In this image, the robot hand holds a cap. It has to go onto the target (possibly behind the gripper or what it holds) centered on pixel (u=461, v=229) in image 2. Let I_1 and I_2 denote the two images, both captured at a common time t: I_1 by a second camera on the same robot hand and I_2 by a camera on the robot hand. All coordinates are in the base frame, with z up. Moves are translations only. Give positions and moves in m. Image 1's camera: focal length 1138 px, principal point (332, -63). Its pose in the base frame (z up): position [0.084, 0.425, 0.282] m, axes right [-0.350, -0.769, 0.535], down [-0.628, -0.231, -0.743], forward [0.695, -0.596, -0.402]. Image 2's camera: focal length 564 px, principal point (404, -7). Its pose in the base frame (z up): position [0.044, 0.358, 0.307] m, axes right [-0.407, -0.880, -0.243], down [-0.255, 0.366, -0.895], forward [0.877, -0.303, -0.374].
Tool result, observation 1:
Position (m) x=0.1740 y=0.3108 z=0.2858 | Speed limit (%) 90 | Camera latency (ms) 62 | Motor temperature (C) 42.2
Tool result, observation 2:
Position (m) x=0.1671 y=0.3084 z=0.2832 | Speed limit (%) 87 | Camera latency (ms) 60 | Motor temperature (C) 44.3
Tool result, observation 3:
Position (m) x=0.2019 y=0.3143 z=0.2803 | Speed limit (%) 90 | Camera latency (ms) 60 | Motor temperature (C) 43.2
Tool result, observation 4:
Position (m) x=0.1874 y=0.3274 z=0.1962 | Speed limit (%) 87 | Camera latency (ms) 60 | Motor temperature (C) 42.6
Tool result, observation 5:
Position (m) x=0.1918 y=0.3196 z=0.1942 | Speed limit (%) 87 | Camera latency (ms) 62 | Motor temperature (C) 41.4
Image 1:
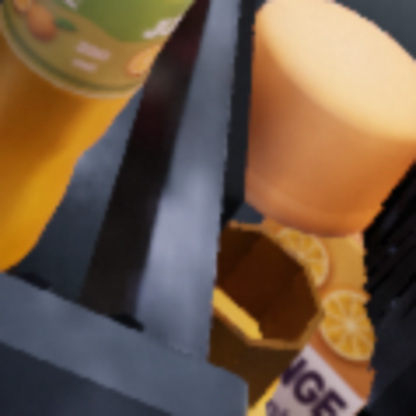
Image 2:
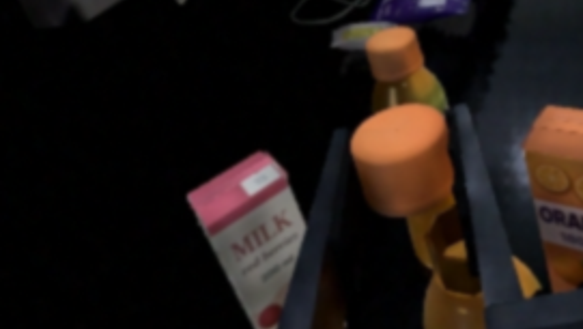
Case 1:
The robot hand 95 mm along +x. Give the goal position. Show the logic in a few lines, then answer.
Now at x=0.1918 y=0.3196 z=0.1942
Move by x=0.0950 y=0.0000 z=0.0000
x: 0.1918 + 0.0950 = 0.2868
y: 0.3196 + 0.0000 = 0.3196
z: 0.1942 + 0.0000 = 0.1942
Final answer: x=0.2868 y=0.3196 z=0.1942
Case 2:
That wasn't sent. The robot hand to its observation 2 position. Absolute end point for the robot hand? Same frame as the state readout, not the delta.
x=0.1671 y=0.3084 z=0.2832
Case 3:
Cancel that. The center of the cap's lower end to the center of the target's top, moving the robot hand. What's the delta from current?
x=-0.0021 y=-0.0103 z=-0.0258
